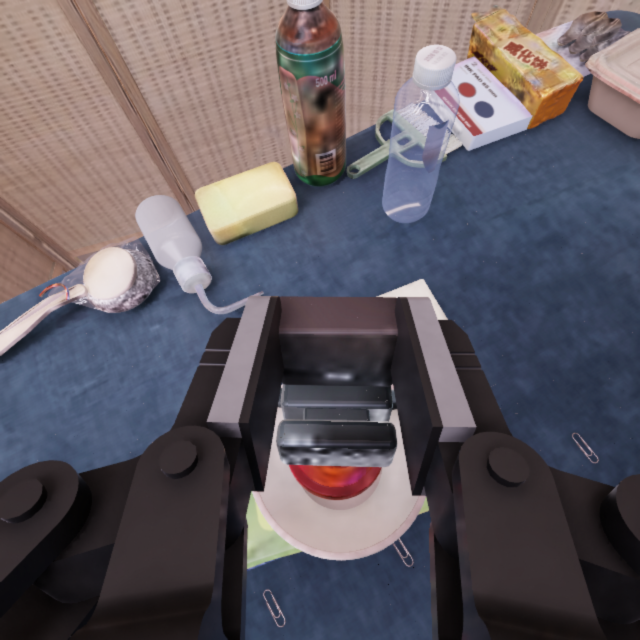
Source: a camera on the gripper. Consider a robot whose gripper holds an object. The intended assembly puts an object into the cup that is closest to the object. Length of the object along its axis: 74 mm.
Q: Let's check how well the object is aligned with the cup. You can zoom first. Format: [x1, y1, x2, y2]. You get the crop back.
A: [200, 290, 550, 640]
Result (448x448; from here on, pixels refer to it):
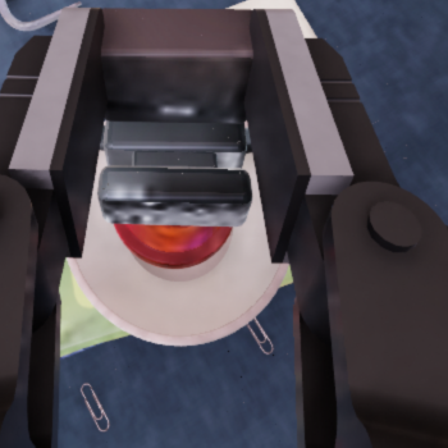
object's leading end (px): (173, 205)
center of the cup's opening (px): (177, 208)
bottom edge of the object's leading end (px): (174, 270)
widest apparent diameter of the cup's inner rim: 233 px
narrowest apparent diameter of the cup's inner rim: 217 px
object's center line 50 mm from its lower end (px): (174, 114)
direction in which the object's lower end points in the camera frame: [0.02, 0.67, 0.74]
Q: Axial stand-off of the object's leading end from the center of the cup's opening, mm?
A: Can't tell exactly from nearly end-on: roughly 0 to 17 mm. A look from the side would settle it.
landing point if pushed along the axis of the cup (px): (173, 207)
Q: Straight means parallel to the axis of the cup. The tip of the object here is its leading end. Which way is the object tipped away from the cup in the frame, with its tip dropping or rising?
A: dropping
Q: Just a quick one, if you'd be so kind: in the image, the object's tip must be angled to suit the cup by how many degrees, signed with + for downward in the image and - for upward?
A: -19°
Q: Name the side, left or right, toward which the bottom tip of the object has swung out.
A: left
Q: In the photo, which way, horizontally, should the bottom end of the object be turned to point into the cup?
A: Right
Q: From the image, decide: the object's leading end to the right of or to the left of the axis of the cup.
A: left
